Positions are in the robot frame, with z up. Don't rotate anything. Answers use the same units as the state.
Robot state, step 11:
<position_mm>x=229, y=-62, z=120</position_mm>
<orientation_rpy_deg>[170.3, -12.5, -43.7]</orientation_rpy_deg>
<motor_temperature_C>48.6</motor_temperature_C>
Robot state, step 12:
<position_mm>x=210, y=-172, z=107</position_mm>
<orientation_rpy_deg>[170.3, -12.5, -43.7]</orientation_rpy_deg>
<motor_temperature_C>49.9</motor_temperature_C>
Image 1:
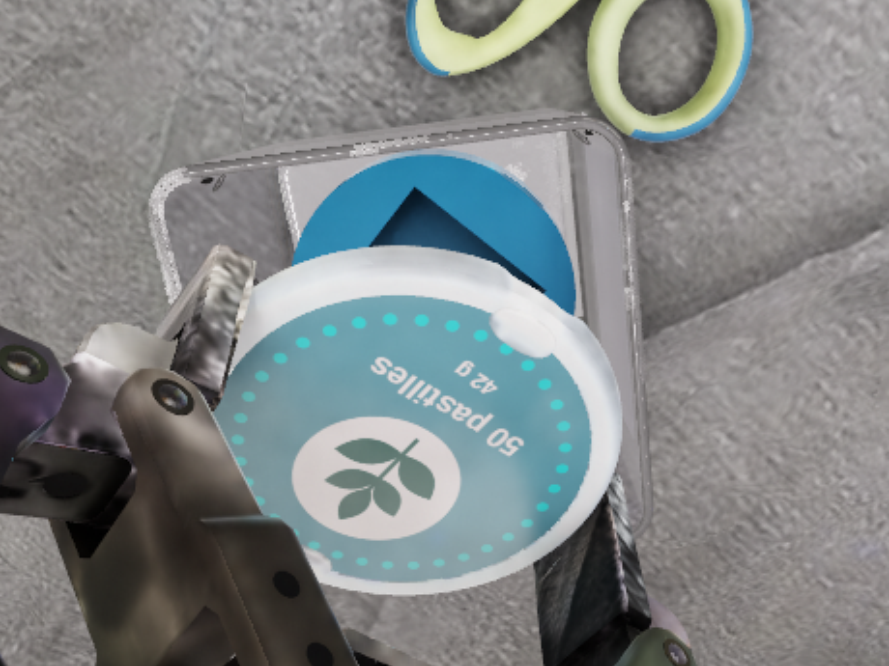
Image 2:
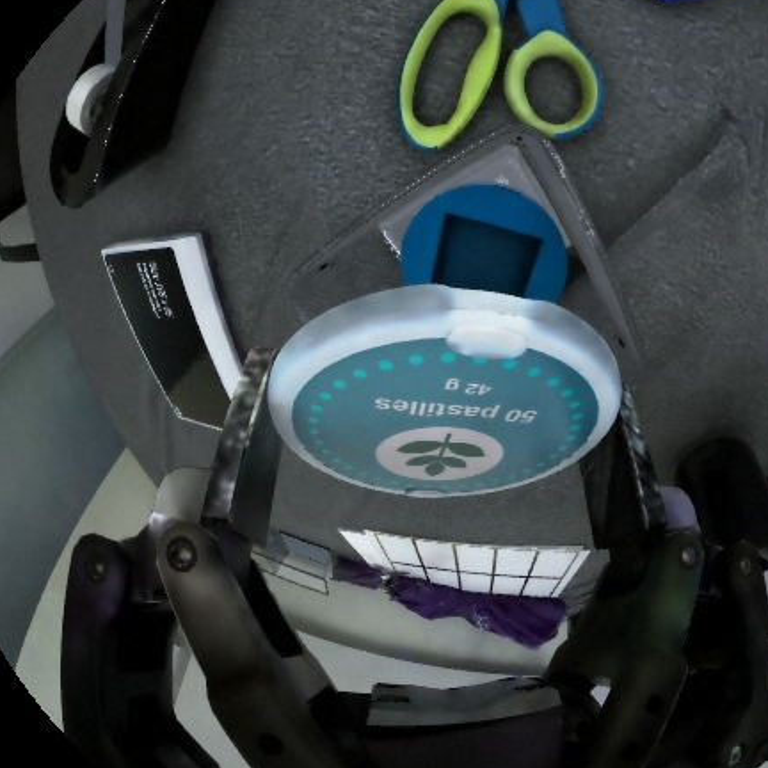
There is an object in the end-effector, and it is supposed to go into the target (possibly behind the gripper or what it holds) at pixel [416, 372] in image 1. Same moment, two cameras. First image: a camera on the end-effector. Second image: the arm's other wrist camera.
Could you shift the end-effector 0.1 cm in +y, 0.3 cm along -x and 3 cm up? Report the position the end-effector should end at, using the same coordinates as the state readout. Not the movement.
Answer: x=207, y=-171, z=137
